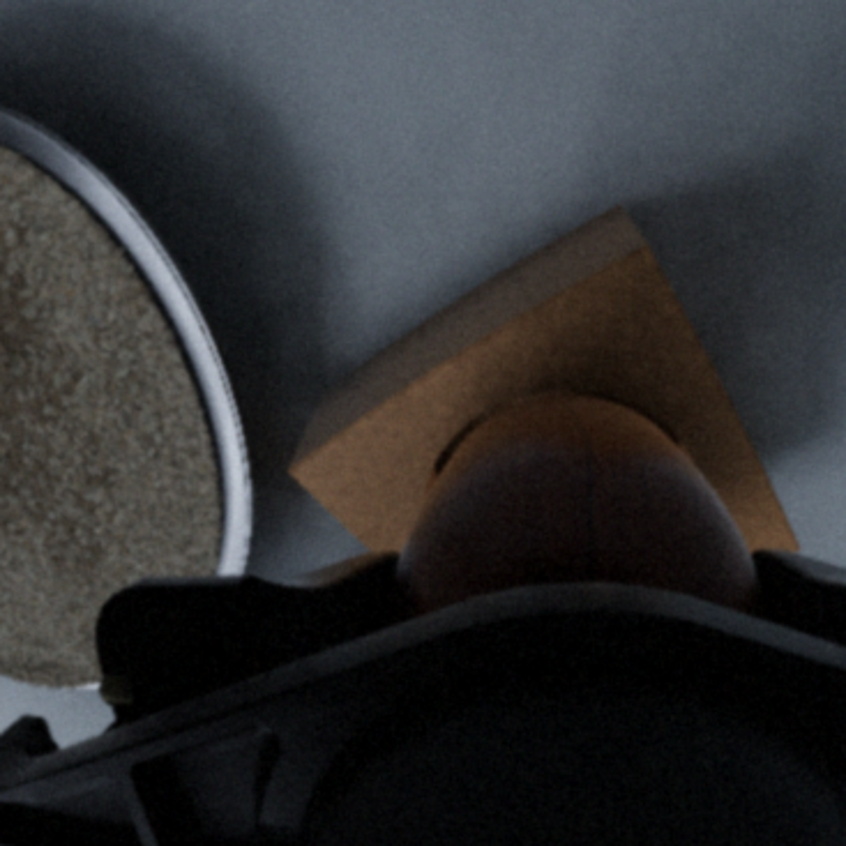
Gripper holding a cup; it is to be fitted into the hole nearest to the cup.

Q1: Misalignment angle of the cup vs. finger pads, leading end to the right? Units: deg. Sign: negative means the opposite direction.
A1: -3
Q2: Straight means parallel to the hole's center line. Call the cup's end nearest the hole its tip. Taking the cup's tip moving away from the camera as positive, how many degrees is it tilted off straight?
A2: 4°
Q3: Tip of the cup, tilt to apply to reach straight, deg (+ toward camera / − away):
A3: 4°
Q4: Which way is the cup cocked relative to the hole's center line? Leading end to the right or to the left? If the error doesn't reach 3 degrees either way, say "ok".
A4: ok
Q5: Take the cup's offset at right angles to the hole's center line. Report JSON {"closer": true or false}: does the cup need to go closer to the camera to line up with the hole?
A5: {"closer": false}
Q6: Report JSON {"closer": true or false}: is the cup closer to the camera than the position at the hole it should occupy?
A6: {"closer": true}
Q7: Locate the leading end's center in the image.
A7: (565, 508)
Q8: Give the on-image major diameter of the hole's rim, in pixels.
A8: 275
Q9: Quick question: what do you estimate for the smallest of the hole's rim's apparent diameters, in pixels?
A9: 218
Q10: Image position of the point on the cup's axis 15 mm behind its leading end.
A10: (568, 543)
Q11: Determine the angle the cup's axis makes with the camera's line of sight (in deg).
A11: 33
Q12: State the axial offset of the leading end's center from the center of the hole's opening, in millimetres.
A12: 8
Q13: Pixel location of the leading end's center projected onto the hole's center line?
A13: (565, 532)
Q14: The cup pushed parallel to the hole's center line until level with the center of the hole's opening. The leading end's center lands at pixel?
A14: (563, 489)
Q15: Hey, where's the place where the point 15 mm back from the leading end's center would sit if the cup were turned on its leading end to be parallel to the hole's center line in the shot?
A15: (569, 547)
